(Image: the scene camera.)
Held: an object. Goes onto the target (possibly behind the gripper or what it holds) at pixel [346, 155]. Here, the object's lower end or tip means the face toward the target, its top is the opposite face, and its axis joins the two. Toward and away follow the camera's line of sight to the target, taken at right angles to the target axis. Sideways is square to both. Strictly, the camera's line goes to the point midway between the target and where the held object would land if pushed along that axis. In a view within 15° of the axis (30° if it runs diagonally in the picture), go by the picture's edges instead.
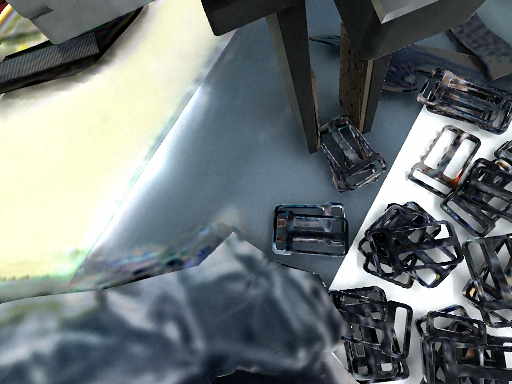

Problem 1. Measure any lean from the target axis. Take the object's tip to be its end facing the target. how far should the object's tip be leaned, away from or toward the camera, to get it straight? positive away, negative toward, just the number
-4°
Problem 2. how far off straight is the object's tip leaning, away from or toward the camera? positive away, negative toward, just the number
+4°
